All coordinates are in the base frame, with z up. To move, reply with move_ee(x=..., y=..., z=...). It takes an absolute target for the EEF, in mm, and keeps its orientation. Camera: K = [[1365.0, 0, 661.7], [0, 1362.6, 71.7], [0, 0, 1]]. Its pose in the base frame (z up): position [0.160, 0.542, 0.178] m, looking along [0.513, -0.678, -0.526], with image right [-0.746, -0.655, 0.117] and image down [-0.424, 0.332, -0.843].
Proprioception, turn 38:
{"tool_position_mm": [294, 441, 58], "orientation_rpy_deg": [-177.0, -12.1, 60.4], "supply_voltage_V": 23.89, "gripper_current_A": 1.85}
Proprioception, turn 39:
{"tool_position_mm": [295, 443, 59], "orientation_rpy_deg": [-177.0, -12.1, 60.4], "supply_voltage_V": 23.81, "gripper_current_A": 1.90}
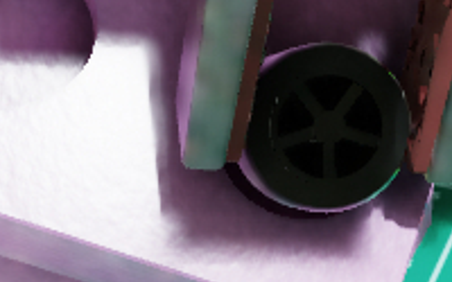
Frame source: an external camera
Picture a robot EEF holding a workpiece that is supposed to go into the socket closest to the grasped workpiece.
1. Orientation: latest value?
[-177.0, -12.1, 60.4]
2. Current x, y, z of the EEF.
[295, 443, 59]
